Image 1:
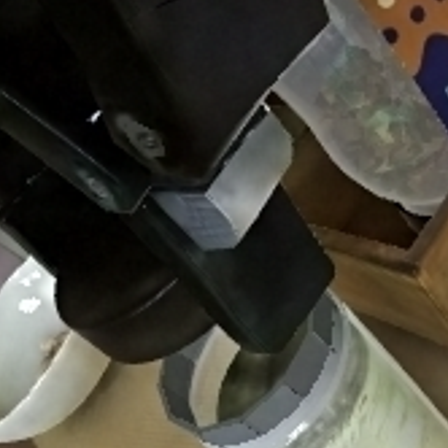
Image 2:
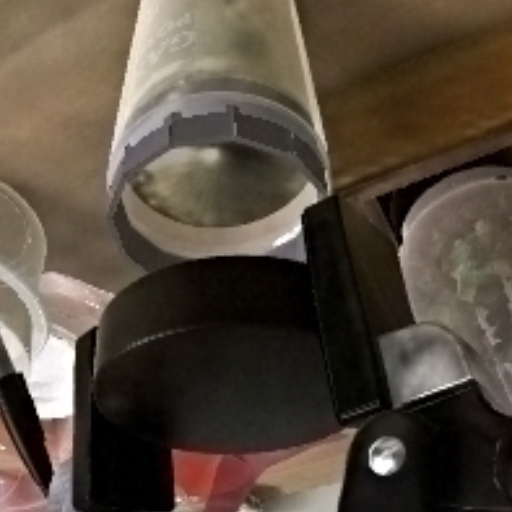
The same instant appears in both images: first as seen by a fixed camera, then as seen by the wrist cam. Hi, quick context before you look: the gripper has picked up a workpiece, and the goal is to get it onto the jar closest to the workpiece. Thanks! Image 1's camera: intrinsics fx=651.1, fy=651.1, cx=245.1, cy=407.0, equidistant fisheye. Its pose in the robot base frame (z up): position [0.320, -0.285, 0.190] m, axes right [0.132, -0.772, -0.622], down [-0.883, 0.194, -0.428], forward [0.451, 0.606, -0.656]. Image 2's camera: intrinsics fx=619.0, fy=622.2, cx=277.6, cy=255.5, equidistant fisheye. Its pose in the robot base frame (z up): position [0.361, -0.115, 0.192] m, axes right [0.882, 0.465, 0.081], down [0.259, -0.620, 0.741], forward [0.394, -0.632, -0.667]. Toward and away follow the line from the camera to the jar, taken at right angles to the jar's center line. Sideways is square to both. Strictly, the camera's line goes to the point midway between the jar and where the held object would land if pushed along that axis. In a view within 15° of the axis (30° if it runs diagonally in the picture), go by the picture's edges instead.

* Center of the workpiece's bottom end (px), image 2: (236, 340)
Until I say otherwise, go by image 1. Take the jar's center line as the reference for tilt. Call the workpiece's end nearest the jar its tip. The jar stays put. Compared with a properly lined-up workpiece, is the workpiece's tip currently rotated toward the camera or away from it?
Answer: The tip is rotated 2° away from the camera.
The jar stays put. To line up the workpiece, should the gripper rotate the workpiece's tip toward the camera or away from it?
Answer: Rotate the tip 2° toward the camera.
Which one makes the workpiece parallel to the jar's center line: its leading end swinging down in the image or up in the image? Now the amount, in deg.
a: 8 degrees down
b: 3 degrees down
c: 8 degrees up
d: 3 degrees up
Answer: d
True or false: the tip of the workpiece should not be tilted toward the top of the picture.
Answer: False
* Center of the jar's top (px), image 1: (230, 338)
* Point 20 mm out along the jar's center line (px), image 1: (168, 291)
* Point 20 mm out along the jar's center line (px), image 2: (221, 304)
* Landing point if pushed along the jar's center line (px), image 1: (252, 313)
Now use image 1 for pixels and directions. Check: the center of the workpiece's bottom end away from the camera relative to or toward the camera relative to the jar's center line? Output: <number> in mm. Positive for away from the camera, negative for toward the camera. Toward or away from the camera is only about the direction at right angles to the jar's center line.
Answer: -0.3
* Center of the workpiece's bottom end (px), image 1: (182, 255)
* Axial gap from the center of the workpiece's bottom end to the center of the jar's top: 23.0 mm
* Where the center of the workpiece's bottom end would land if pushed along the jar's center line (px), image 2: (232, 250)
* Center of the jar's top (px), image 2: (219, 226)
